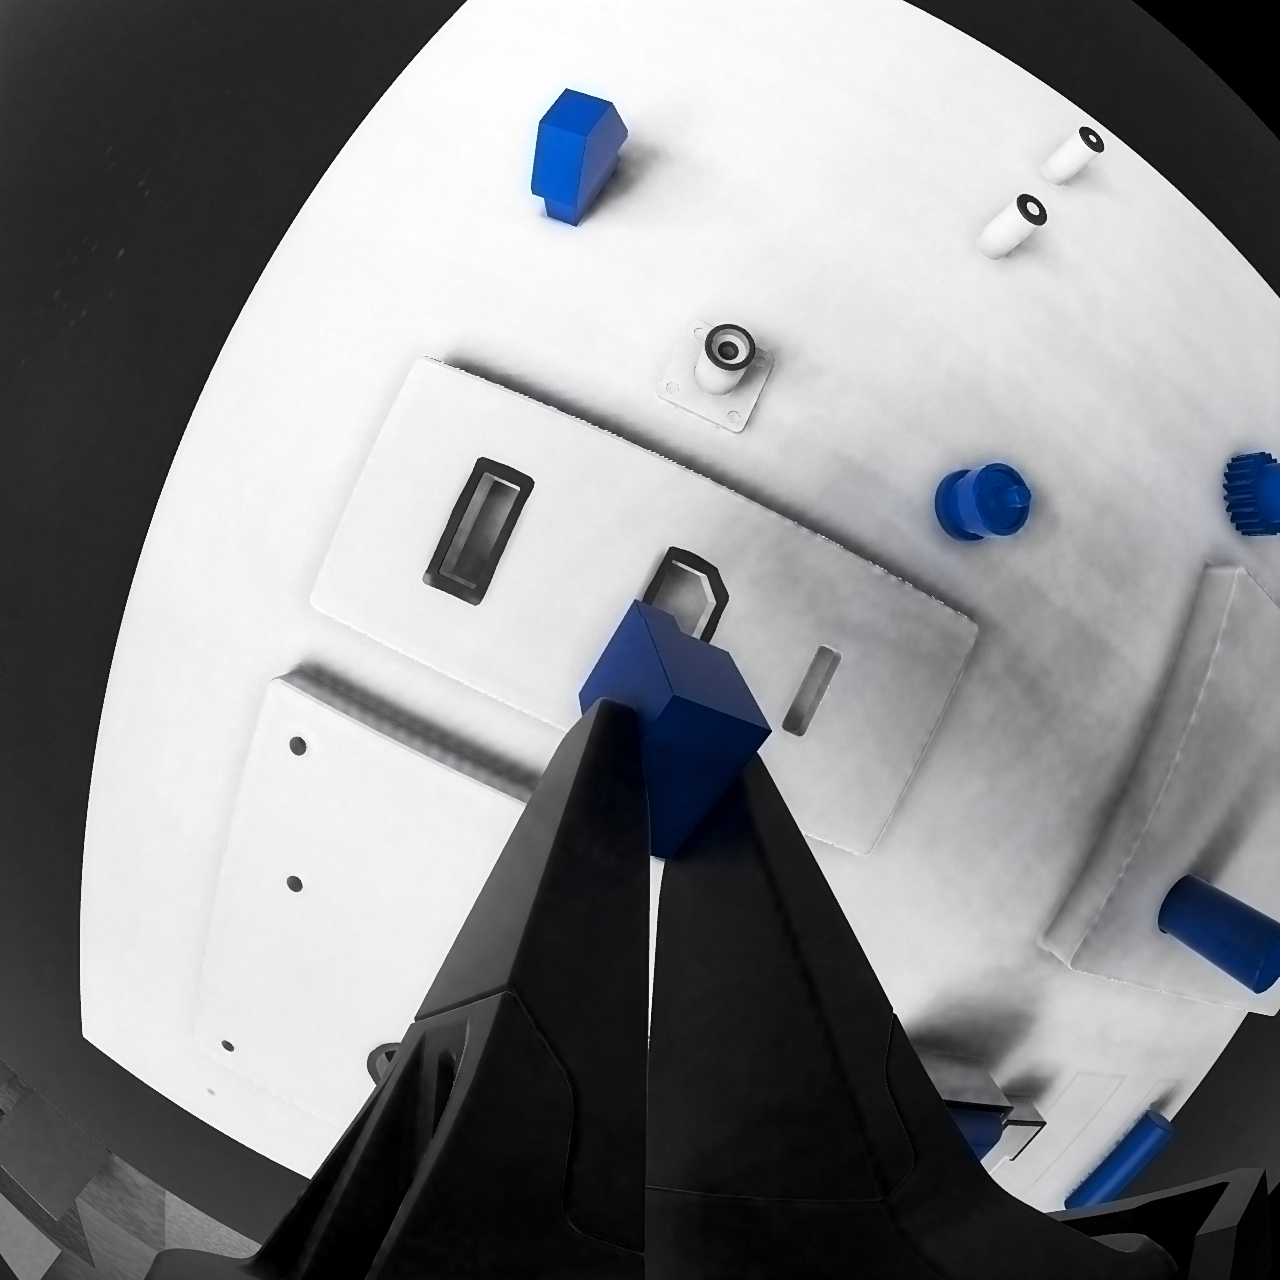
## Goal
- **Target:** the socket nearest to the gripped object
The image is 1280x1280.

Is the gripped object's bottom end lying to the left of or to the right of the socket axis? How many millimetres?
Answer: Left, 8.1 mm

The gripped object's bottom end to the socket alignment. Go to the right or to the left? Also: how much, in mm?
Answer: Right, 8.1 mm

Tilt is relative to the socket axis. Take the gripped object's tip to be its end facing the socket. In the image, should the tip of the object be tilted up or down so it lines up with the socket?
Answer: down

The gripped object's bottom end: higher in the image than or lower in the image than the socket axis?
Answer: Lower

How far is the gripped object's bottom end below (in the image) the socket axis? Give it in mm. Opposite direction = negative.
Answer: +3.9

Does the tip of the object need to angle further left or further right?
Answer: Further right
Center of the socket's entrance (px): [676, 620]
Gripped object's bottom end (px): [631, 658]
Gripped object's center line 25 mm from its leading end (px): [670, 782]
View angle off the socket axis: 6°
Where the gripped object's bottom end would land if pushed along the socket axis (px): [629, 643]
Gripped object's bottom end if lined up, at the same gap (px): [690, 630]
